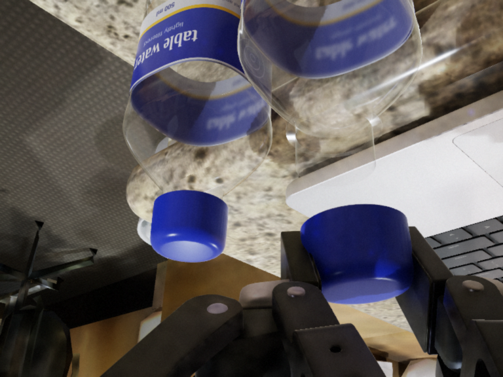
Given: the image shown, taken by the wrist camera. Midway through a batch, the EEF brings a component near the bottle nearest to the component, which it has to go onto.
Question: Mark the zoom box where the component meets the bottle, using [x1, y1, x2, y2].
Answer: [210, 90, 490, 370]
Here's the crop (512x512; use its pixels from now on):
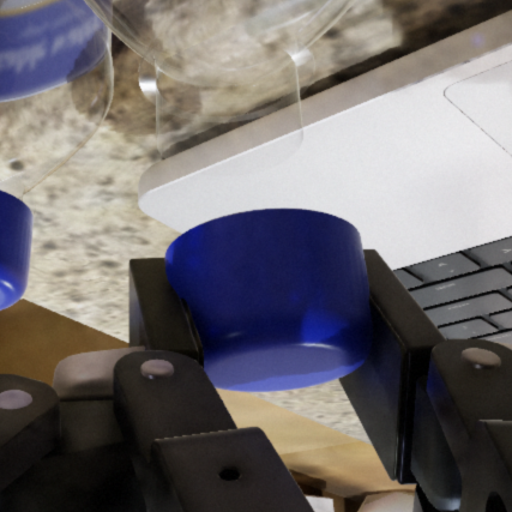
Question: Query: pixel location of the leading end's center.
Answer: (261,249)
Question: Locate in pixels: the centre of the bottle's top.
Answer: (229,141)
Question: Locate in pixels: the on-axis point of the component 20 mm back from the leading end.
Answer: (276,370)
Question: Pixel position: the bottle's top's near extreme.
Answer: (226,101)
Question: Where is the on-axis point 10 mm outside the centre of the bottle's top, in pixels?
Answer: (231,191)
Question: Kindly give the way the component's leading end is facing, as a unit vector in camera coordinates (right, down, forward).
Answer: [-0.03, -0.88, 0.47]
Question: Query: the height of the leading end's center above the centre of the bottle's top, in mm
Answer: 22 mm
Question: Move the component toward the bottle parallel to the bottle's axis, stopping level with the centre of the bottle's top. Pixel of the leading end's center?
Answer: (253,132)
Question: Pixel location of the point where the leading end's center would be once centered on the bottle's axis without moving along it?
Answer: (235,256)
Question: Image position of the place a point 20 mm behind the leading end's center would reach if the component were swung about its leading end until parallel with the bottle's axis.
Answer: (269,369)
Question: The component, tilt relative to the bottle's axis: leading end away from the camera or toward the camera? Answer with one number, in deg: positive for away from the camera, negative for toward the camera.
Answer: -1
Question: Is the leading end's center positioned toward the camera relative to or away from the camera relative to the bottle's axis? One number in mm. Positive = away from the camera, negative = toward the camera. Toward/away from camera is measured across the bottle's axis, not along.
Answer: -2
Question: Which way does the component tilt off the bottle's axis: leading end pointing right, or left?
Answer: Left
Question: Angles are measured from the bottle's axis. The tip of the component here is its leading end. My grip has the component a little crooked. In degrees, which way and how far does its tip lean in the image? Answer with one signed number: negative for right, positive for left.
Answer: 3°
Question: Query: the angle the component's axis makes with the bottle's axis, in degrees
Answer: 3 degrees
